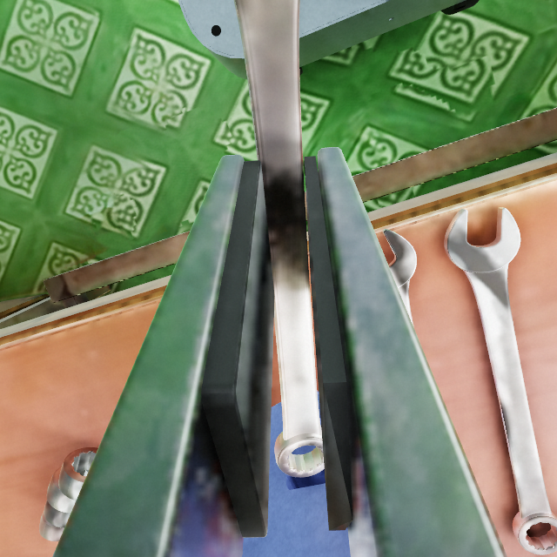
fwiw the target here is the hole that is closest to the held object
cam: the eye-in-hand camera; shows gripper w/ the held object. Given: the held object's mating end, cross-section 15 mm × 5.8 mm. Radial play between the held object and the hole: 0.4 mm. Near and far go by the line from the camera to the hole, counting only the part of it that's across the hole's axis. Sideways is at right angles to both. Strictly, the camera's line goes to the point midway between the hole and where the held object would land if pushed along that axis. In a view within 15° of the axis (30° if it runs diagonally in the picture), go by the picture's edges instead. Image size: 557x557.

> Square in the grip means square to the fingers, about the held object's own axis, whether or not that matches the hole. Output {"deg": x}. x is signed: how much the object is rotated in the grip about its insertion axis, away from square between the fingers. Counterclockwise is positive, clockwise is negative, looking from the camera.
{"deg": 10}
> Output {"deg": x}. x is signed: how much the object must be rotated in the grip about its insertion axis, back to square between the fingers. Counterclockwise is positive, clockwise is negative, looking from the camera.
{"deg": -10}
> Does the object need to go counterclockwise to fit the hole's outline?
No
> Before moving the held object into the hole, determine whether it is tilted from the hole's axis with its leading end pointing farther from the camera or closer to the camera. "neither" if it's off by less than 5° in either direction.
neither
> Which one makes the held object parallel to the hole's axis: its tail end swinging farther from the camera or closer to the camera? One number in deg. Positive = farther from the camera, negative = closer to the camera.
-2
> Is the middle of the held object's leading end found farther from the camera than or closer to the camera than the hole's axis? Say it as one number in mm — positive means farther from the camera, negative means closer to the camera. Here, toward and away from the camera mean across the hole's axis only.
-4
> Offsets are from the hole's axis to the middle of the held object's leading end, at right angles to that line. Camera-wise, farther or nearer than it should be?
Nearer
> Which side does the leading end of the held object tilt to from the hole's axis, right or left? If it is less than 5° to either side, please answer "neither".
left
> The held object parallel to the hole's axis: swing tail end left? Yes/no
yes
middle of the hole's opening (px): (312, 474)
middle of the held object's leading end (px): (305, 469)
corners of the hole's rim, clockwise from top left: (285, 469), (337, 459), (340, 480), (286, 490)
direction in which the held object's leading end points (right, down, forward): [0.09, 0.88, 0.47]
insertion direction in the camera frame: [0.31, 0.78, 0.55]
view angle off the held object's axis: 38°
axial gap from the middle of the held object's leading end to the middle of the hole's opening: 9 mm
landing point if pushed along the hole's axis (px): (314, 488)
